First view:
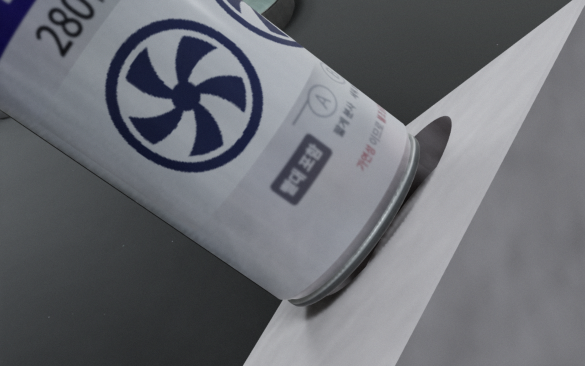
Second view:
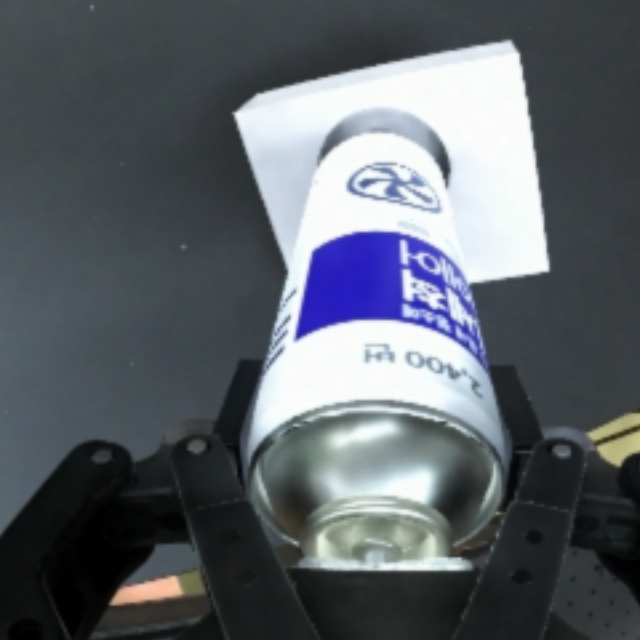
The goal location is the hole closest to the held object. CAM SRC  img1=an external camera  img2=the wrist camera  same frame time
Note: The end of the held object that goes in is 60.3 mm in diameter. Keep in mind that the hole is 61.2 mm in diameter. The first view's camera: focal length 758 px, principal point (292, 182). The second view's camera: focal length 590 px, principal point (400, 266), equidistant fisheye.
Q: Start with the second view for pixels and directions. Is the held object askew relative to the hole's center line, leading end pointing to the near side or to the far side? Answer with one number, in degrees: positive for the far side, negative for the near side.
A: 1.7
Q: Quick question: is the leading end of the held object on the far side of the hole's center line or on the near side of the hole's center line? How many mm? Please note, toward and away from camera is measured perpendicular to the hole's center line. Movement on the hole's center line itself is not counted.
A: far side, 9 mm
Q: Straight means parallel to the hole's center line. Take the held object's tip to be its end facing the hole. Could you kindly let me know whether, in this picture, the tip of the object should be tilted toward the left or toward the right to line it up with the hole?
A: The tip should be tilted toward the right.
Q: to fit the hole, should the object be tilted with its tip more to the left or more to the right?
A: right
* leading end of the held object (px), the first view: (352, 220)
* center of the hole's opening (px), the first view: (383, 204)
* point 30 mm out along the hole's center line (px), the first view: (296, 144)
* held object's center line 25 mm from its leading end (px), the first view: (282, 169)
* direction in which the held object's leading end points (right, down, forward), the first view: [0.80, 0.57, 0.20]
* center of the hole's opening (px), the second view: (383, 171)
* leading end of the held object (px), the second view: (378, 192)
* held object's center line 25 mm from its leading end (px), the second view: (378, 216)
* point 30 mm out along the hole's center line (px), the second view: (375, 198)
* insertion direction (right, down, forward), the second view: [0.08, -0.51, 0.86]
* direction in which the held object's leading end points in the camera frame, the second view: [-0.03, -0.51, 0.86]
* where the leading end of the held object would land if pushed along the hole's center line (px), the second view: (379, 188)
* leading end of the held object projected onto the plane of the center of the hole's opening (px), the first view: (365, 229)
